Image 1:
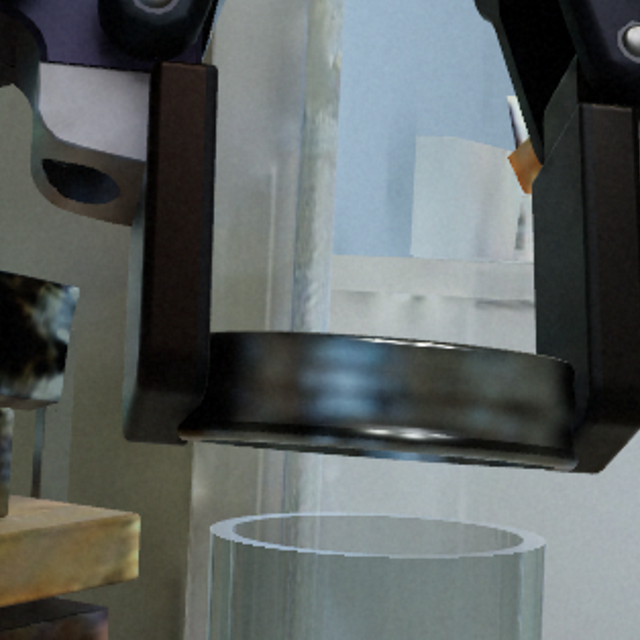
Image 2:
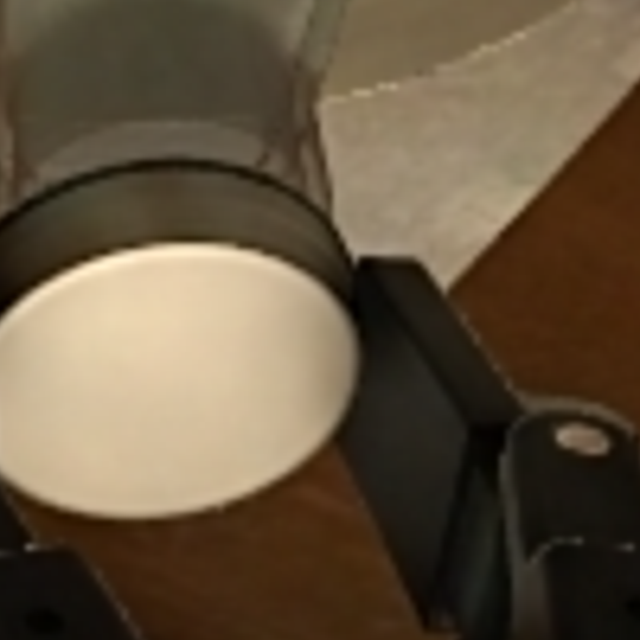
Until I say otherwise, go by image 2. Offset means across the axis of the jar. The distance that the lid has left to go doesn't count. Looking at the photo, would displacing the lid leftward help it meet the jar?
No
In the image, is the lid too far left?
Yes
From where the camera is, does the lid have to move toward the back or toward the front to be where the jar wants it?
front
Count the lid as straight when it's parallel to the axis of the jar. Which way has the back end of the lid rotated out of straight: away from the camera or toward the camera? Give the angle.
Toward the camera, 5°
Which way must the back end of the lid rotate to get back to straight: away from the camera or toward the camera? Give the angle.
Away from the camera, 5°
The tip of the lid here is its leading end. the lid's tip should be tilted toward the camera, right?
yes
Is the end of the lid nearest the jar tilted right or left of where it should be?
left
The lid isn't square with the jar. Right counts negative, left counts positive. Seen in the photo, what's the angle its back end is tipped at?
-5°
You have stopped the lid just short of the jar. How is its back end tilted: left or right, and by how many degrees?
Right, 5°
